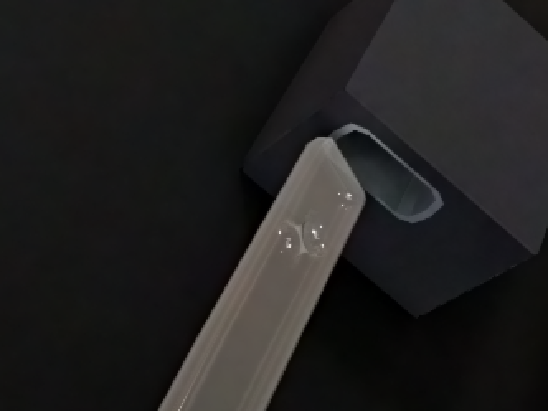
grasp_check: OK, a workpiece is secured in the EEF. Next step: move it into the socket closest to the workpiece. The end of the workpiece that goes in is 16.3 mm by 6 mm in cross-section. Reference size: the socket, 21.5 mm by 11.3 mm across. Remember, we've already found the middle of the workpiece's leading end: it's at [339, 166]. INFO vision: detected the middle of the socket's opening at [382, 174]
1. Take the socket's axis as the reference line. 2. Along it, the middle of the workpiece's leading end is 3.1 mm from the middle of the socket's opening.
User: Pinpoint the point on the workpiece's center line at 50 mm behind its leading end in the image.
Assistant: [232, 367]
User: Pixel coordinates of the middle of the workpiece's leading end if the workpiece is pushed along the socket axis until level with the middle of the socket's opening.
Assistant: [346, 154]
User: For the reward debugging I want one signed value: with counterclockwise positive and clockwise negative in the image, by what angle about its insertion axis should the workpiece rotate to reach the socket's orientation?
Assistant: 21°
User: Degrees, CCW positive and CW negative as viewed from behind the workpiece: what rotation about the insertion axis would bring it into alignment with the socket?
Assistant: 21°
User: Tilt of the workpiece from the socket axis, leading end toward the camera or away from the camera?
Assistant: away
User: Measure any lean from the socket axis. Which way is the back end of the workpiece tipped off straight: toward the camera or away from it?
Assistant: The back end is tipped toward the camera.
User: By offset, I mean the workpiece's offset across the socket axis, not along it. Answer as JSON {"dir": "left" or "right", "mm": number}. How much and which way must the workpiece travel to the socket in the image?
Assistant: {"dir": "right", "mm": 8}
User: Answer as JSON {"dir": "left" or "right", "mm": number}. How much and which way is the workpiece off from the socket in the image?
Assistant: {"dir": "left", "mm": 8}
